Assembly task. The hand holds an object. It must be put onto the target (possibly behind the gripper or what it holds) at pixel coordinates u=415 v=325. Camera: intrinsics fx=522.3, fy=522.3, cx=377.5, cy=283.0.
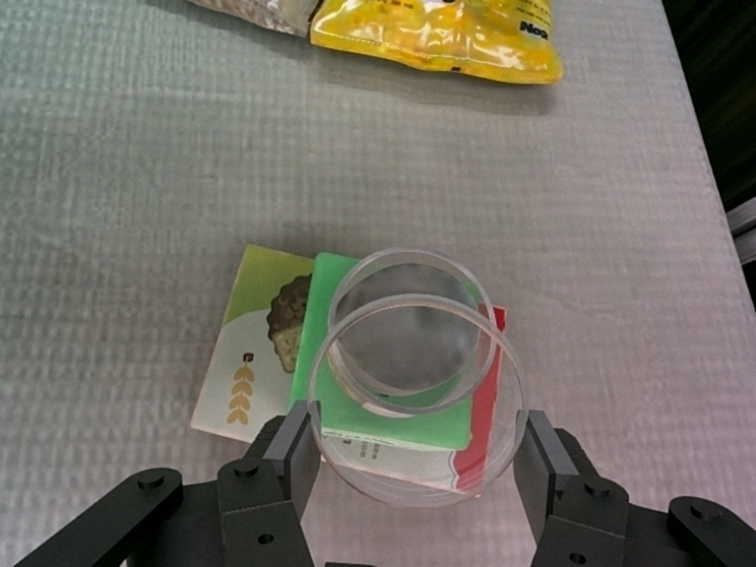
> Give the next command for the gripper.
Tilt the object's back end 9.6° to the right and 16.6° toward the bottom of the picture, pivoting on its bottom. Shift the object 4.3 mm to the right and 25.1 mm toward the top of the picture. Then push it straight on.
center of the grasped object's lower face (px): (416, 394)
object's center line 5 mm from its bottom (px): (416, 387)
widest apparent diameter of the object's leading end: 220 px
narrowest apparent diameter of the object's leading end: 206 px
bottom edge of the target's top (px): (417, 415)
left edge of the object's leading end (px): (307, 399)
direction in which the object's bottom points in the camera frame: [0.03, 0.57, 0.82]
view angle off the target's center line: 18.4°
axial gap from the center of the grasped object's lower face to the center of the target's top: 18.3 mm
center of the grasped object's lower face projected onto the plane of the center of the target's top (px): (403, 400)
